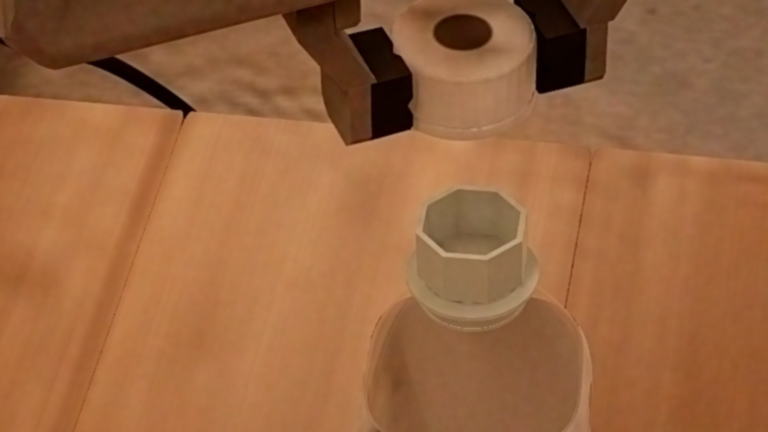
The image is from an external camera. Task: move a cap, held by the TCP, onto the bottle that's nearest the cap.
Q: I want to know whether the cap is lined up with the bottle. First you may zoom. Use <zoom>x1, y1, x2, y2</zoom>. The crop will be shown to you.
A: <zoom>320, 0, 660, 340</zoom>
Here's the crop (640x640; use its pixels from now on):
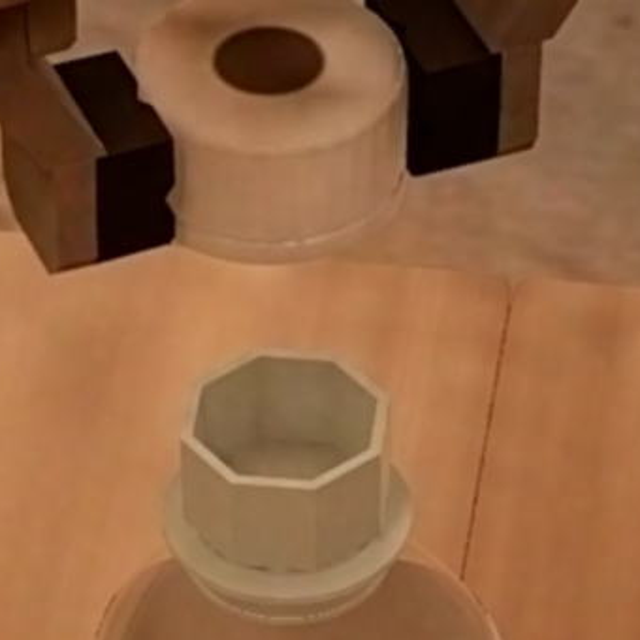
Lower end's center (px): x=268, y=180
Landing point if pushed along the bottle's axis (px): x=273, y=421
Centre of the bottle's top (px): x=285, y=416
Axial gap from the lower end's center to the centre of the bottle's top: 38.0 mm
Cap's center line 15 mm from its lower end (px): x=268, y=77

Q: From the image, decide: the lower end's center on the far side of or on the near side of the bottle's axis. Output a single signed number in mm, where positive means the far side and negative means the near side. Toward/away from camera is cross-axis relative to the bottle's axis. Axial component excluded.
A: -0.7

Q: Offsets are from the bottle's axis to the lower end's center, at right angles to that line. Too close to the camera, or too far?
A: Too close.
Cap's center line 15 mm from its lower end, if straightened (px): x=266, y=78
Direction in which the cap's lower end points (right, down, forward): [0.02, 0.74, 0.67]

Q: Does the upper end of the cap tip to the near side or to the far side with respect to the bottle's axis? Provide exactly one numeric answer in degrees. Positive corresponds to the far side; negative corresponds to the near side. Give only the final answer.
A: 1
